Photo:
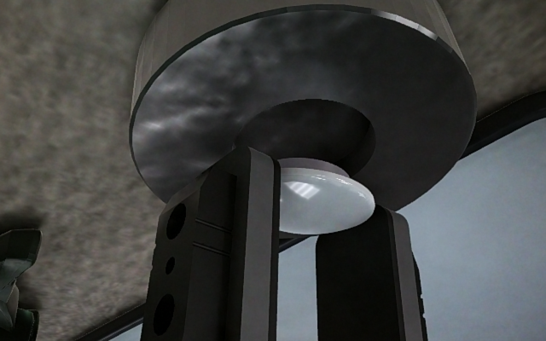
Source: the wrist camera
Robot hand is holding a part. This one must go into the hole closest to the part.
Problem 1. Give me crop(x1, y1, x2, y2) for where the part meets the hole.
crop(160, 30, 420, 290)
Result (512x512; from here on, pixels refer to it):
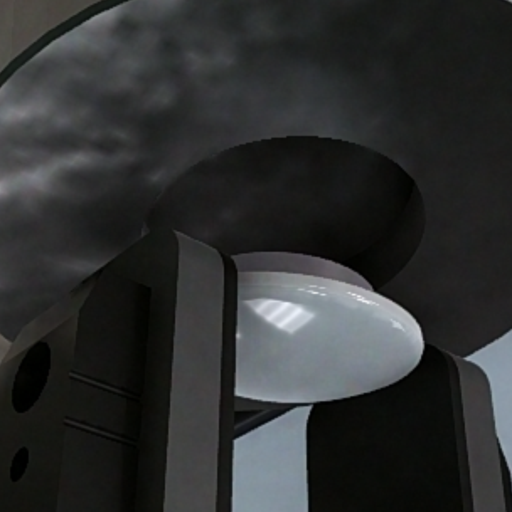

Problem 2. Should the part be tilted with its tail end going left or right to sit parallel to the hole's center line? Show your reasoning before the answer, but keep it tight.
Leading end at [283, 293]
10 mm back along its center line: [276, 381]
If it were straight, that would be at [294, 371]
The difference has a component of 19.3 px left
At about 9.83 px/mm, that's 19.3 / 9.83 = 2.0 mm
Its tail end leans asin(2.0 / 10) = 12° that way, so its leading end points right
Answer: Right

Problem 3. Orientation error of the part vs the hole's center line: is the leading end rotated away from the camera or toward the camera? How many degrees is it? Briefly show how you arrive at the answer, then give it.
If it were straight, the part would be seen about 53° from end-on
It's seen about 65° from end-on
Its tail end leans 65 - 53 = 12° away from the camera, so its leading end points toward the camera
Answer: 12° toward

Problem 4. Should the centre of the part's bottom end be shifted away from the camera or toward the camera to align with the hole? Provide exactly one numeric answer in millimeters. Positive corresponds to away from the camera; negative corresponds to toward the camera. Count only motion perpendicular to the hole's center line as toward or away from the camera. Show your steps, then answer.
Leading end at [283, 293], hole at [283, 238]
Gap along the axis ≈ 4.7 mm
Pushed straight in, it lands at [278, 259]
Its miss has a component of 20.2 px away from the camera
Scale that way ≈ 5.81 px/mm
Offset = 20.2 / 5.81 = 3.5 mm
Answer: -3.5

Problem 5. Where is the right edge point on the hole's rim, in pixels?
[425, 218]

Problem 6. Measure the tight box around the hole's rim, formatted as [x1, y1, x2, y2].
[140, 136, 425, 321]

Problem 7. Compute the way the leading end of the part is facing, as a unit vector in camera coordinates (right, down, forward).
[0.10, -0.90, 0.43]

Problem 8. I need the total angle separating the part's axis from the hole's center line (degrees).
16
